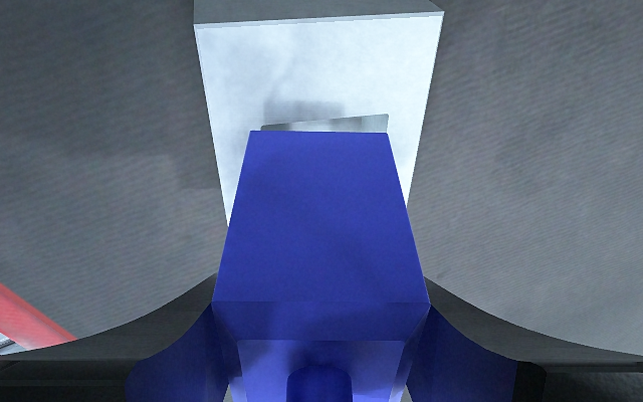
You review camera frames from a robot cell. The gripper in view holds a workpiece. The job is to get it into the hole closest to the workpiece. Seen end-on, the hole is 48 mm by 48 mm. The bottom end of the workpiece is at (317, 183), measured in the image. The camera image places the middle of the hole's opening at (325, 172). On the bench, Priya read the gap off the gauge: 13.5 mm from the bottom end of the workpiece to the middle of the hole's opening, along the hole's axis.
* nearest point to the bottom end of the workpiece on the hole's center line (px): (332, 193)
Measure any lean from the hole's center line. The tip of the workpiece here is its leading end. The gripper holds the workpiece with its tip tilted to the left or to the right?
The tip is tilted to the right.
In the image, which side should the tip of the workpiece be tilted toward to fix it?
Left
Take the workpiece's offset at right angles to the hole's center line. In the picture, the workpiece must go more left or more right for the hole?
More right
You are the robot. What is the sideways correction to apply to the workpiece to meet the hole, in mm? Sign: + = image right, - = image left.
+4.0 mm
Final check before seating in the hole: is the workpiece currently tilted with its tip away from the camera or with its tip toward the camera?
It is tilted with its tip 3° away from the camera.
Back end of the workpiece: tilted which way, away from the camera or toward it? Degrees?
Toward the camera, 3°
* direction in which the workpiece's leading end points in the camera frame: [-0.01, -0.65, 0.76]
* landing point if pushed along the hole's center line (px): (310, 162)
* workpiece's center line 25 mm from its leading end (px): (317, 230)
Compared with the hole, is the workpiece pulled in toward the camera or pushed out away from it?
Pulled in
